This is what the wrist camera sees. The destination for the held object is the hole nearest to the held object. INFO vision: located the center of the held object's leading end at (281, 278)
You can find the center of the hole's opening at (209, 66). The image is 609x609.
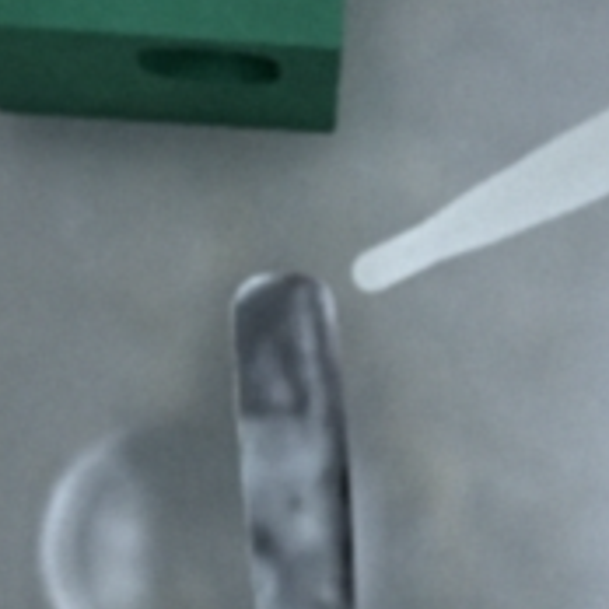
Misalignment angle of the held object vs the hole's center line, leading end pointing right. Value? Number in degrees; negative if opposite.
-5
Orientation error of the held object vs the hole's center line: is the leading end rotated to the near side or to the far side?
Far side
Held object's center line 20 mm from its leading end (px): (291, 408)
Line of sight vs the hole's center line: 71 degrees
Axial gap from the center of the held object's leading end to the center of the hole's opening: 29.5 mm
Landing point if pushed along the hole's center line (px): (285, 71)
